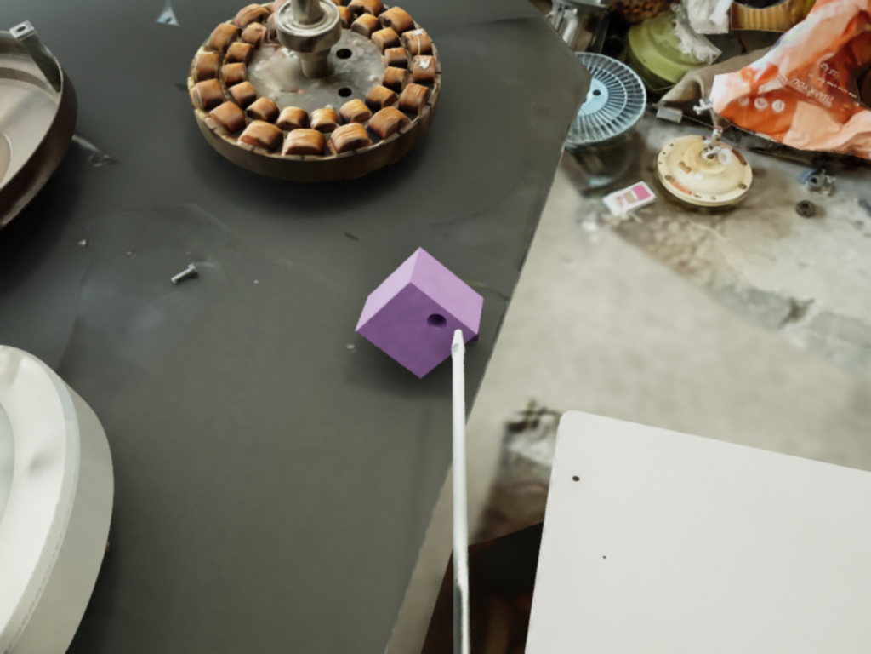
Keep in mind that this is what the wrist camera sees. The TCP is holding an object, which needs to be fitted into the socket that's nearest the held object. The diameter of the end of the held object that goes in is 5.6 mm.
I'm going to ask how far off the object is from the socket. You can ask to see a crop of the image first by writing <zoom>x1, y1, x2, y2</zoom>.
<zoom>390, 270, 500, 380</zoom>
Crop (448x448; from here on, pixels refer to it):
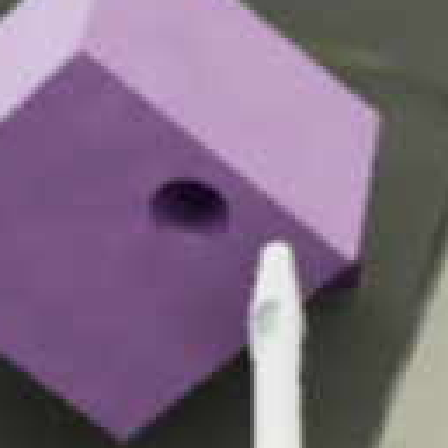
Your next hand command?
Tilt the object's rear end 7° left, pivoting on its leading end. Move the object 10.0 mm left and 4.1 mm away from the camera. Then slide it straight in.
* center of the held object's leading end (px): x=277, y=253
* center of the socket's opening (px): x=189, y=211
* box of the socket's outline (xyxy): [149, 179, 229, 242]
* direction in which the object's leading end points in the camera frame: [0.02, -0.61, 0.79]
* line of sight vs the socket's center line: 39°
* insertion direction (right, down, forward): [0.15, -0.61, 0.78]
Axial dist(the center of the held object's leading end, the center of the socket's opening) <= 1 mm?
no
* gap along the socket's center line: 8.8 mm
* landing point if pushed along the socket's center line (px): x=287, y=202
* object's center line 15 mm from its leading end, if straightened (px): x=258, y=345
